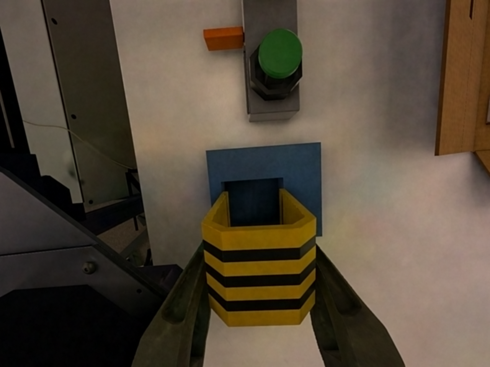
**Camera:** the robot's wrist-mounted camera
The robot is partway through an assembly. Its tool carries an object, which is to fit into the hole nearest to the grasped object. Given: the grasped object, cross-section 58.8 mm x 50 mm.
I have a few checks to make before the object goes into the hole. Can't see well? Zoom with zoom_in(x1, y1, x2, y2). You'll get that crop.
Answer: zoom_in(170, 120, 330, 280)
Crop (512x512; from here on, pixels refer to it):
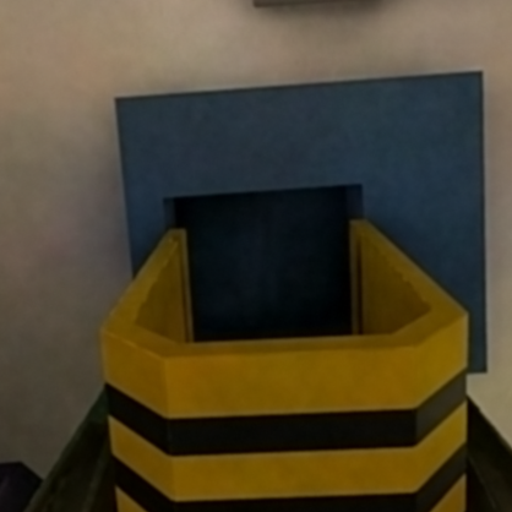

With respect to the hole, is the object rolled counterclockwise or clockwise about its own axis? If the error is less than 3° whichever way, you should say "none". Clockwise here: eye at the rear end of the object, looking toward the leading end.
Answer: none

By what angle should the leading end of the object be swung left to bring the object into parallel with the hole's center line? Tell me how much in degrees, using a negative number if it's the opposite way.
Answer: +1.3

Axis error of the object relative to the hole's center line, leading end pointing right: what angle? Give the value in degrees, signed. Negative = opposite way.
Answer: +1.3

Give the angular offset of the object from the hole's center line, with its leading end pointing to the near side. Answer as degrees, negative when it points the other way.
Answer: +1.8

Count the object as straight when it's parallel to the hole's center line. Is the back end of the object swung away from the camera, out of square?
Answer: Yes

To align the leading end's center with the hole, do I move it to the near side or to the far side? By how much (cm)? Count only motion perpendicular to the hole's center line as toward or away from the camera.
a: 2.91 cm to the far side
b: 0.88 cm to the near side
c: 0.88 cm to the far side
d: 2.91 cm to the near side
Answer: b

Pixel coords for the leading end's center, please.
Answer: (271, 304)

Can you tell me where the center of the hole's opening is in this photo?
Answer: (267, 273)

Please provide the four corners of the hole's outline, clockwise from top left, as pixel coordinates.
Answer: (162, 197), (362, 183), (369, 347), (177, 360)

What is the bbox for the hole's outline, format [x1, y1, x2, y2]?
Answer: [162, 183, 369, 360]

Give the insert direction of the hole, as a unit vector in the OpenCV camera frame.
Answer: [0.00, -0.13, 0.99]

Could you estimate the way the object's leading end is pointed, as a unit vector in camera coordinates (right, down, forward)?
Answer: [0.02, -0.16, 0.99]

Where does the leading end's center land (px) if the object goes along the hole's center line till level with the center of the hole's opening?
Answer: (270, 301)

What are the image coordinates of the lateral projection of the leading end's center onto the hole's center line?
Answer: (268, 276)

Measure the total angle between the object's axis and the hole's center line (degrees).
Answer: 2.2°
